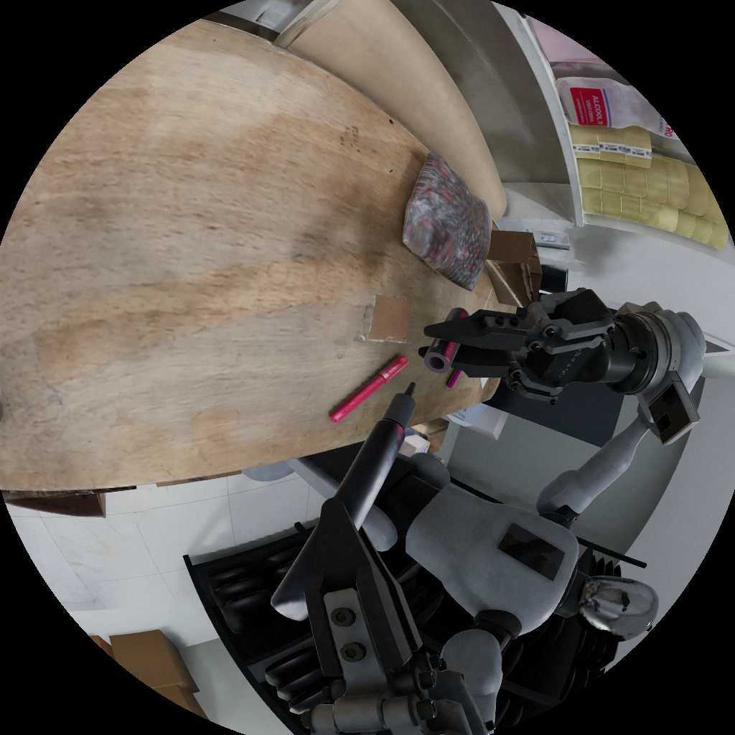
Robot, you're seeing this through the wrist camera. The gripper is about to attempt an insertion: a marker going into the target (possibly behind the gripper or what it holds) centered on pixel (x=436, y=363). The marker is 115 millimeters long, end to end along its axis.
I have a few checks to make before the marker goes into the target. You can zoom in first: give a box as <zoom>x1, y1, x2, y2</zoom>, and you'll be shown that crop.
<zoom>380, 330, 490, 440</zoom>
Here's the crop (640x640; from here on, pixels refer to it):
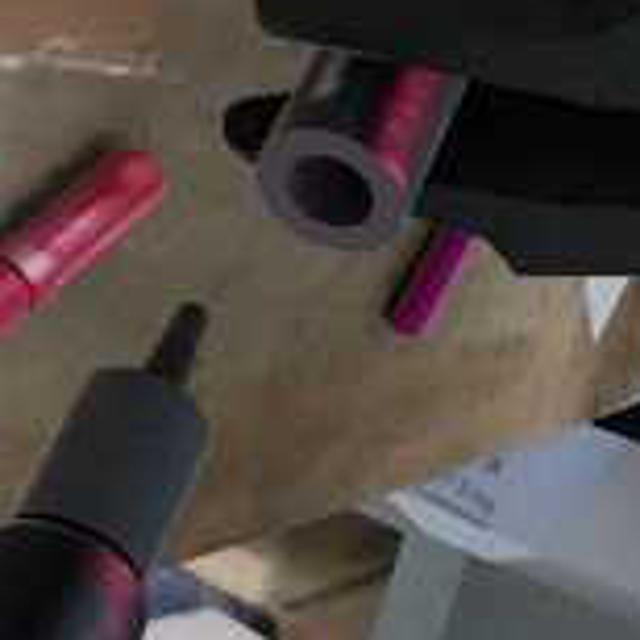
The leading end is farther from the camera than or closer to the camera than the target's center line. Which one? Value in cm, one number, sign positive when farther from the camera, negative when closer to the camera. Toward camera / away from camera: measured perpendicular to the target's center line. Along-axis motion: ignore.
-0.10
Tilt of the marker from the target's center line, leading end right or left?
Left
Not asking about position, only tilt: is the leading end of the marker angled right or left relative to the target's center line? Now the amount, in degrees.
Left, 3°
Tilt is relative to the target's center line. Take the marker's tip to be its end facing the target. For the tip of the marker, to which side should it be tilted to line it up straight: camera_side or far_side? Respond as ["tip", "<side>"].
["tip", "camera_side"]
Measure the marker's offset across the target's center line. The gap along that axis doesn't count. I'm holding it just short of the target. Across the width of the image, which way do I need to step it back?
To the right.
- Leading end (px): [193, 311]
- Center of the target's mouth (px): [329, 192]
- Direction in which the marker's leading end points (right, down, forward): [0.44, -0.65, 0.62]
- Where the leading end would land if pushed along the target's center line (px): [280, 156]
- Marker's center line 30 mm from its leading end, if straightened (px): [30, 589]
